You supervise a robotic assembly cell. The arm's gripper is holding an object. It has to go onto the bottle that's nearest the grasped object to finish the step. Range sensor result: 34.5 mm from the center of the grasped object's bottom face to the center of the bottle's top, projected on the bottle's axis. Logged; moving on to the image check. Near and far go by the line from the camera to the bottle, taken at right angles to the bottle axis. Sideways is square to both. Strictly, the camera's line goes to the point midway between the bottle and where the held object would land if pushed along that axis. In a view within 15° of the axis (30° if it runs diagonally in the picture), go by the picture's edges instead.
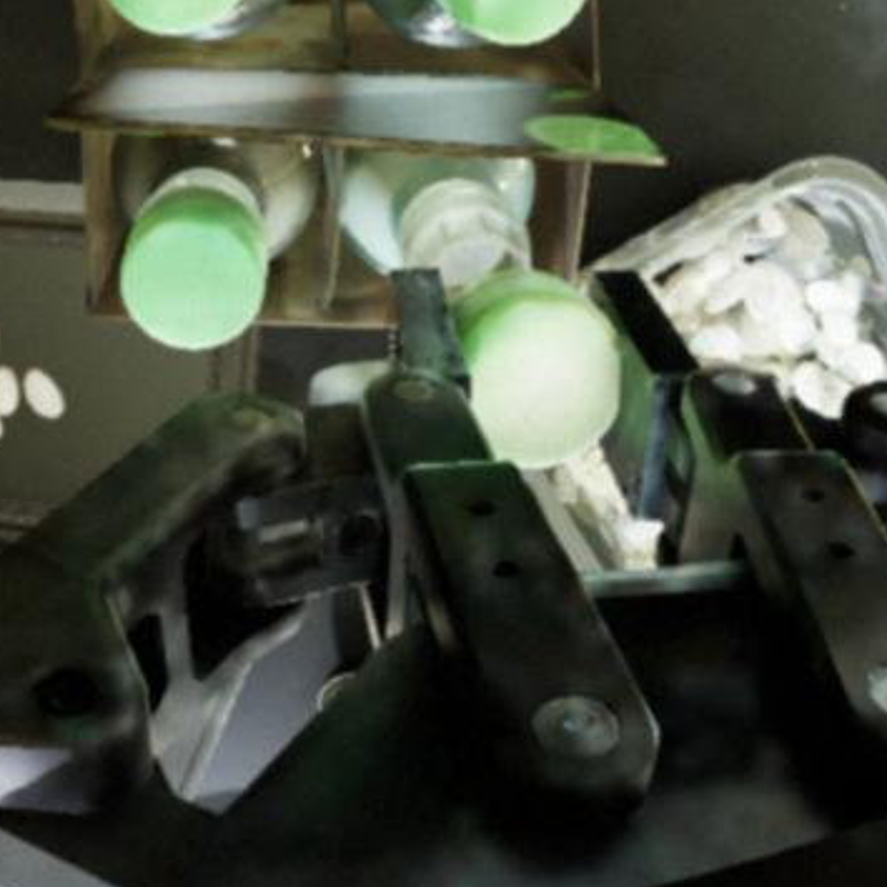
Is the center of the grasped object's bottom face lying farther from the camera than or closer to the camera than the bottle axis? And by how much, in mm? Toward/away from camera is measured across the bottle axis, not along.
closer, 3.0 mm
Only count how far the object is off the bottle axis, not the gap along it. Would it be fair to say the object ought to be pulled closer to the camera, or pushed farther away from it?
pushed
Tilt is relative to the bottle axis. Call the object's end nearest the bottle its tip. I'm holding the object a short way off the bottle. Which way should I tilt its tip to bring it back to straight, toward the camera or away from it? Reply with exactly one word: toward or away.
toward
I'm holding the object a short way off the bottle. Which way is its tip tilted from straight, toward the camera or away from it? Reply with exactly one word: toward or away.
away
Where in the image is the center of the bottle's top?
(480, 288)
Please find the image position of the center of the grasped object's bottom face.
(514, 351)
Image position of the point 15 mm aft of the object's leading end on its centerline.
(534, 377)
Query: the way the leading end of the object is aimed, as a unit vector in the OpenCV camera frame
[-0.02, -0.15, 0.99]
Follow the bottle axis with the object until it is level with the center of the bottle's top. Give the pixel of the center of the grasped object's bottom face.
(477, 272)
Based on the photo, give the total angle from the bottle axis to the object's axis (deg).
11°
